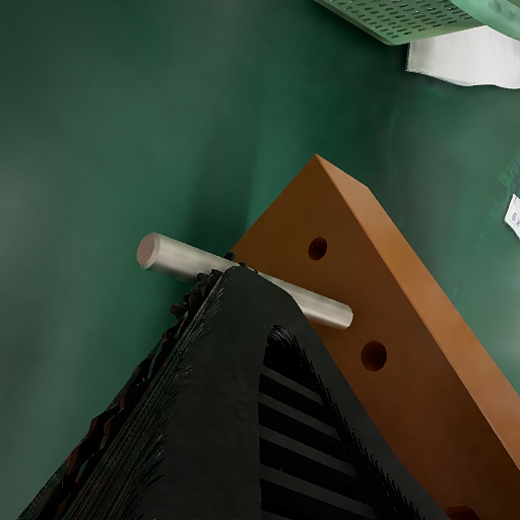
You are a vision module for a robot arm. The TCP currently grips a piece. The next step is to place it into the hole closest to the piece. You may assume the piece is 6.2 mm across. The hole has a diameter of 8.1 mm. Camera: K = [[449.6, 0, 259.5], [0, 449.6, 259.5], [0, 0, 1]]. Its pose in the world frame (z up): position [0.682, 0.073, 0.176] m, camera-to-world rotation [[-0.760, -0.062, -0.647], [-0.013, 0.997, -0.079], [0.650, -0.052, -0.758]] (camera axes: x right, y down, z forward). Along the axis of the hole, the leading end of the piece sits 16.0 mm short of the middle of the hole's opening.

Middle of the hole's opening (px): (373, 355)
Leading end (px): (343, 317)
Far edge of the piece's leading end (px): (333, 314)
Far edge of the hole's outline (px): (361, 351)
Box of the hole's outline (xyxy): [360, 340, 386, 371]
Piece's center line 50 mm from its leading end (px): (171, 258)
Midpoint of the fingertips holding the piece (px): (246, 290)
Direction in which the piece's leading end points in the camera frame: [0.69, 0.28, 0.67]
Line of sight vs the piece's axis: 36°
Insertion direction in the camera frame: [0.74, 0.29, 0.61]
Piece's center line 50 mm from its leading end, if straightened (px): (160, 256)
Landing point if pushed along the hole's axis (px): (381, 330)
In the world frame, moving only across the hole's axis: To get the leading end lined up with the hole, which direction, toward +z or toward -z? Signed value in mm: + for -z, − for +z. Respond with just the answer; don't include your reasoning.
1.5
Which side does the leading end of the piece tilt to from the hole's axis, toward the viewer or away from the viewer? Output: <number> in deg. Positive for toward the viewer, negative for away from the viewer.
-4
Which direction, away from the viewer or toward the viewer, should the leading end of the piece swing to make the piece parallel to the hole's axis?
Toward
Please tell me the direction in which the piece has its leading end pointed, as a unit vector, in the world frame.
[-0.97, 0.22, -0.08]
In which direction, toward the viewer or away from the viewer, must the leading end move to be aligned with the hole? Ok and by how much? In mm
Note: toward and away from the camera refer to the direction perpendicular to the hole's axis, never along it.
Away, 0.4 mm
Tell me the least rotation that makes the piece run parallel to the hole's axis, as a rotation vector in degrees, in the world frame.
[1, 4, -1]
